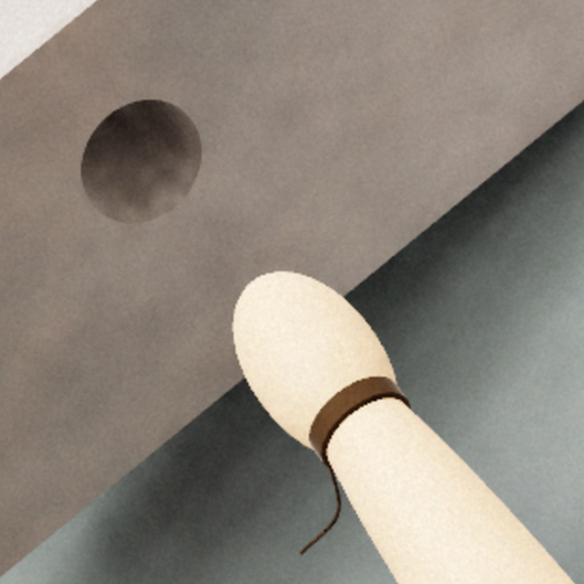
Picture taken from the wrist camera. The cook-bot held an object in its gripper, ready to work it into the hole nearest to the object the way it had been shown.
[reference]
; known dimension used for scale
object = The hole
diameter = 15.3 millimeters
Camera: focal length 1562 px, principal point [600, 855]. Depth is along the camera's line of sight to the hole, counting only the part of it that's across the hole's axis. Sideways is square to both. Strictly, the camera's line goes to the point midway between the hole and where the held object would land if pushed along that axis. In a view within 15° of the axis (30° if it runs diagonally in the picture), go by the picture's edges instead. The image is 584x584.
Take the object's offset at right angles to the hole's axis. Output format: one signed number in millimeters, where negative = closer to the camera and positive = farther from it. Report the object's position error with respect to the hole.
-2.0
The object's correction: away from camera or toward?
Away from the camera.
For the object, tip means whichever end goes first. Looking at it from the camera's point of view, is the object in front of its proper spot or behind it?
front
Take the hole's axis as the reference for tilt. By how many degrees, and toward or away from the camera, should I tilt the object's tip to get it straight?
8.9 degrees, away from the camera.
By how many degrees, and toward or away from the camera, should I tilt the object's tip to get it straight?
8.9 degrees, away from the camera.
